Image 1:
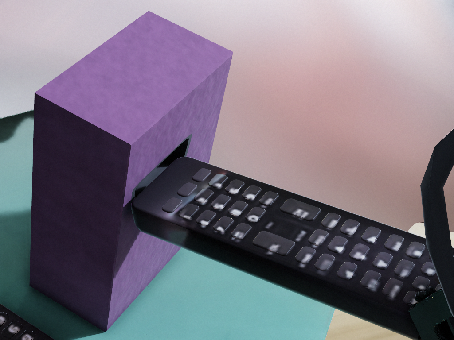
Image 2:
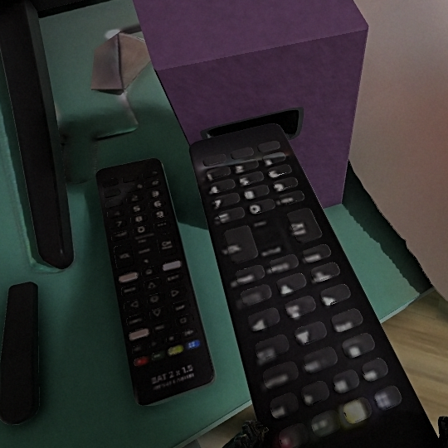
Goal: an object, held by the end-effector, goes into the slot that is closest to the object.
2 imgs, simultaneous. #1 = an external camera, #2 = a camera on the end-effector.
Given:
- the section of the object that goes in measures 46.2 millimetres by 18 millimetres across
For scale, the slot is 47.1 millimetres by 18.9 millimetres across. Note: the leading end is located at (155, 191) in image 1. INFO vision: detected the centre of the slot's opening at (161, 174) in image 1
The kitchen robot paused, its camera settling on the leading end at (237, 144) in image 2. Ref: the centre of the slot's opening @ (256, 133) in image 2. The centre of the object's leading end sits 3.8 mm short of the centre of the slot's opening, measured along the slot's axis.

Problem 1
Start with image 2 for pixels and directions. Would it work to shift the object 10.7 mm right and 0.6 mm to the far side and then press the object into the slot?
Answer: Not yet. Swing the object's tail end 12° to the far side, pivoting on its leading end. Then make that move, and slide it straight in.
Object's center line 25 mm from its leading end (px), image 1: (199, 207)
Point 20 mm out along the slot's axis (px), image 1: (195, 193)
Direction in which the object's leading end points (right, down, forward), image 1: [-0.86, -0.30, 0.41]
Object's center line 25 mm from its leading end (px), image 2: (249, 176)
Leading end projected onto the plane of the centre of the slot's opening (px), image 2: (235, 139)
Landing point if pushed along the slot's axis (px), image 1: (148, 187)
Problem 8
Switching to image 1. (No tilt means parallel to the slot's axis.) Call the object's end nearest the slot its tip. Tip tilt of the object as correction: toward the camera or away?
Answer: As correction, the tip should be tilted 10° toward the camera.
